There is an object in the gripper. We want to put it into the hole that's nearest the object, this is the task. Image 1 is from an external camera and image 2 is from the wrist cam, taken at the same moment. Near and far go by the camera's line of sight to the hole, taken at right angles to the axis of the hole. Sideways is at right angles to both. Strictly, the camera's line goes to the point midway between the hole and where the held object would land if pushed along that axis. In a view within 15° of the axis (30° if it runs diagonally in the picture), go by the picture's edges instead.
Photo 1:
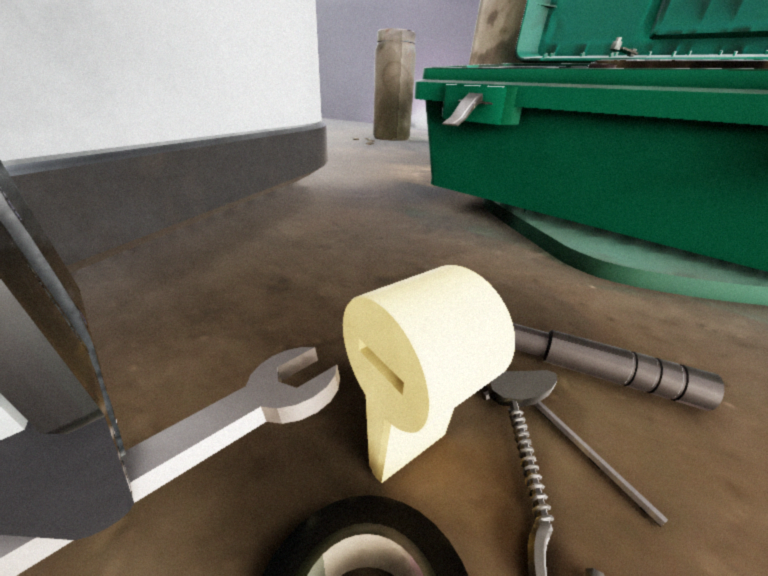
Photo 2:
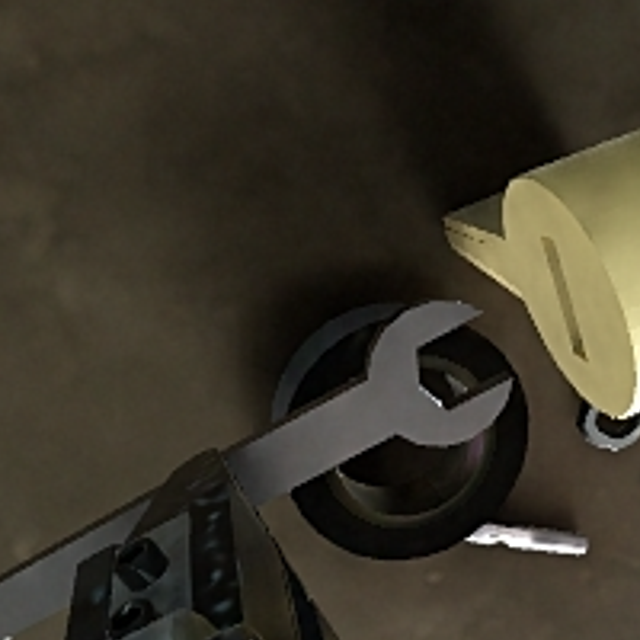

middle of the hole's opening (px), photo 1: (379, 364)
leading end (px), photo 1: (327, 362)
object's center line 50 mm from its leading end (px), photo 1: (88, 499)
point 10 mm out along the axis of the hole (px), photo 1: (351, 379)
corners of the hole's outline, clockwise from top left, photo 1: (358, 337), (404, 382), (402, 395), (358, 350)
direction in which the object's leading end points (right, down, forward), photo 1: [0.75, -0.36, 0.56]
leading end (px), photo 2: (494, 342)
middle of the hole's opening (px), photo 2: (564, 299)
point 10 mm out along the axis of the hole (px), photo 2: (512, 323)
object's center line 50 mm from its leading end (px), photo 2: (203, 498)
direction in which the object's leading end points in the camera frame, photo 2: [0.88, -0.47, 0.03]
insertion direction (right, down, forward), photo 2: [0.90, -0.42, 0.11]
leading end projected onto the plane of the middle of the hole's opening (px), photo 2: (585, 301)
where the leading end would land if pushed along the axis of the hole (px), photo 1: (375, 339)

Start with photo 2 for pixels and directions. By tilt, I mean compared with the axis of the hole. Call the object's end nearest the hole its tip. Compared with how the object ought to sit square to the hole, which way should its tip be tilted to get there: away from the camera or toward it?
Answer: Away from the camera

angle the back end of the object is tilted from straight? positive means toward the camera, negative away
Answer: -4°

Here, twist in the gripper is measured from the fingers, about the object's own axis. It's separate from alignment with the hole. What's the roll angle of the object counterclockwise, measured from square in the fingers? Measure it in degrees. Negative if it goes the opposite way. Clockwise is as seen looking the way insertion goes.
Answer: +10

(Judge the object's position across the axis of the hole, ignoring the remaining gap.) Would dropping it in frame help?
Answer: No

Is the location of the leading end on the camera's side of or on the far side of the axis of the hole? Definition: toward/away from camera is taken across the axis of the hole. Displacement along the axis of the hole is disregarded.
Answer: camera's side

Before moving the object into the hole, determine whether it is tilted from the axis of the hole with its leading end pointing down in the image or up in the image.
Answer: up

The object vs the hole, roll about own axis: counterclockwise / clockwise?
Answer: counterclockwise

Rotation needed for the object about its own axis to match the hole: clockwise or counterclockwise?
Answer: clockwise

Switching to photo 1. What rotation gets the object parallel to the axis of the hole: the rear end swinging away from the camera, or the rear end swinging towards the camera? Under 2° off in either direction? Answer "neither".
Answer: neither

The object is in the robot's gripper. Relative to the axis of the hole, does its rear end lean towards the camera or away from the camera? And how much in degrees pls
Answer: towards, 1°

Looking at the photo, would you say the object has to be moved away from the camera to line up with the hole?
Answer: Yes
